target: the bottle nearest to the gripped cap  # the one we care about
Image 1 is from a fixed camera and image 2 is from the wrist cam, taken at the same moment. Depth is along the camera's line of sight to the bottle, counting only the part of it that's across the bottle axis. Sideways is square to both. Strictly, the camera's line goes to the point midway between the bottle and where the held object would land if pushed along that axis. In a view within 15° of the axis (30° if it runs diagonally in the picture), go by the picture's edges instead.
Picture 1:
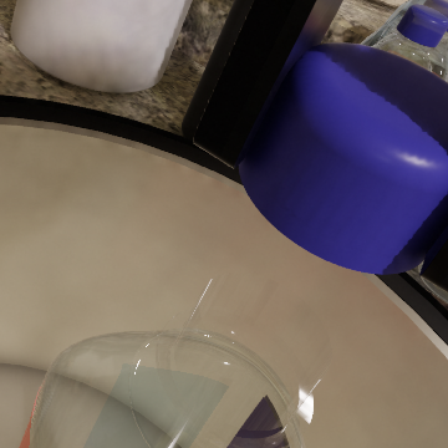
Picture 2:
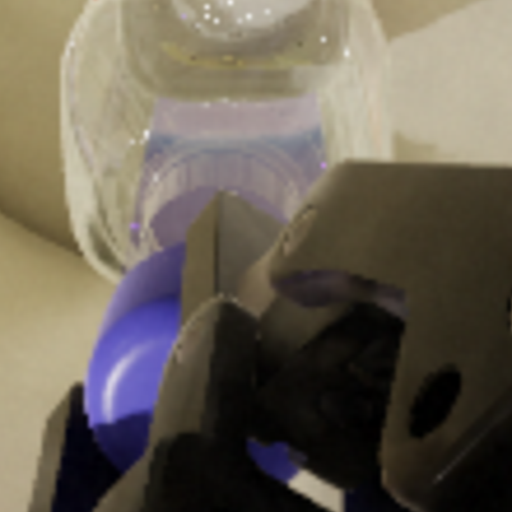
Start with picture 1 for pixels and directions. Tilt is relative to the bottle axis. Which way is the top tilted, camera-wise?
Toward the camera.
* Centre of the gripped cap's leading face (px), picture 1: [333, 195]
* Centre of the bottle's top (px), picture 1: [265, 325]
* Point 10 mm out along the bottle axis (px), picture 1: [289, 287]
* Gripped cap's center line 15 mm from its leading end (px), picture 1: [381, 120]
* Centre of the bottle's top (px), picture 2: [219, 259]
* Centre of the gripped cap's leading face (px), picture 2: [216, 343]
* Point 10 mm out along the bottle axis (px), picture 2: [217, 289]
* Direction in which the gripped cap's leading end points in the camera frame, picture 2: [0.20, -0.35, 0.91]
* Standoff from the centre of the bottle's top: 30.3 mm
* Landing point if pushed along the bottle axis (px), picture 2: [221, 246]
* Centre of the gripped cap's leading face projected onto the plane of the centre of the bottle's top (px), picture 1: [253, 321]
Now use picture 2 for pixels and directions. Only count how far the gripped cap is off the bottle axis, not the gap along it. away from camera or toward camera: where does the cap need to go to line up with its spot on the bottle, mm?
away from camera, 2.3 mm
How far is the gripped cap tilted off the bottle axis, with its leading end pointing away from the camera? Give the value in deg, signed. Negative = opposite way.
2
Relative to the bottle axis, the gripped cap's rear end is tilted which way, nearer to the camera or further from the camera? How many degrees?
2° nearer
